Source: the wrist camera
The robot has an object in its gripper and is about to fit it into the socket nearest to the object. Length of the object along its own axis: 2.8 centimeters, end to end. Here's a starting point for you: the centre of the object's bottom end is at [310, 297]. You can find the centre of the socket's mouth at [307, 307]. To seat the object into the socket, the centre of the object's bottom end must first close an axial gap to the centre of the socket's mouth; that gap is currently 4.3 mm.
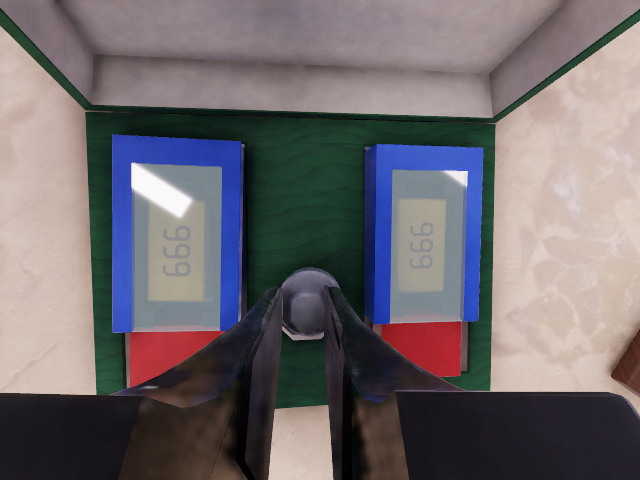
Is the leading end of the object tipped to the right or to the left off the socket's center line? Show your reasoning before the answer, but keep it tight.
Leading end at [310, 297]
20 mm back along its center line: [309, 308]
If it were straight, that would be at [316, 308]
The difference has a component of 7.8 px to the left
At about 2.69 px/mm, that's 7.8 / 2.69 = 2.9 mm
Its tail end leans asin(2.9 / 20) = 8° that way, so its leading end points to the right
Answer: Right

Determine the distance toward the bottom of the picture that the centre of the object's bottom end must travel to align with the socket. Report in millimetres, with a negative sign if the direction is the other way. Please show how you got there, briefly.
Leading end at [310, 297], socket at [307, 307]
Gap along the axis ≈ 4.3 mm
Pushed straight in, it lands at [309, 295]
Its miss has a component of 11.4 px toward the top of the picture
Scale that way ≈ 2.3 px/mm
Offset = 11.4 / 2.3 = 5.0 mm
Answer: 5.0
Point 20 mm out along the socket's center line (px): [312, 319]
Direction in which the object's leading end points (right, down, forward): [0.00, -0.05, 1.00]
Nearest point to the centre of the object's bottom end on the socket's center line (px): [308, 309]
